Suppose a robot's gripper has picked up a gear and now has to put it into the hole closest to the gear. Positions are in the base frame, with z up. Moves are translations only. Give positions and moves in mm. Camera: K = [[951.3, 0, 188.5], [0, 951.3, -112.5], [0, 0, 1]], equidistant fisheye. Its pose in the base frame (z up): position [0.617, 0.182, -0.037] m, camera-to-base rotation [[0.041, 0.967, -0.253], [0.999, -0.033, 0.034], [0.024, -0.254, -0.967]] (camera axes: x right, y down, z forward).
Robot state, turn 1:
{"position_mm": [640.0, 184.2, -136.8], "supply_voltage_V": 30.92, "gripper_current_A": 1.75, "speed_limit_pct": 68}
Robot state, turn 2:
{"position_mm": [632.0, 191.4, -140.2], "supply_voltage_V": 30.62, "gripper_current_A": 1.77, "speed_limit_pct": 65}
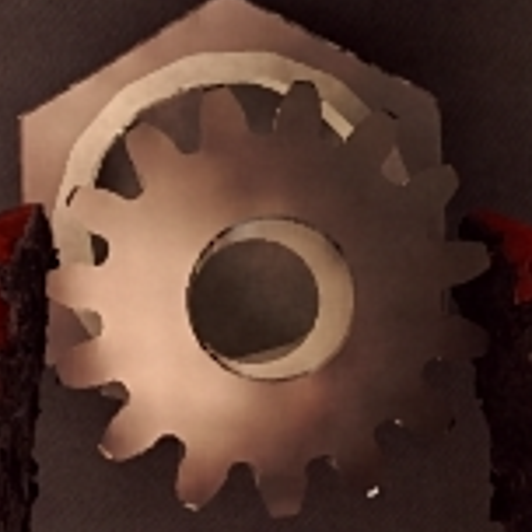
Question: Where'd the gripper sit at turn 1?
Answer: [640.0, 184.2, -136.8]
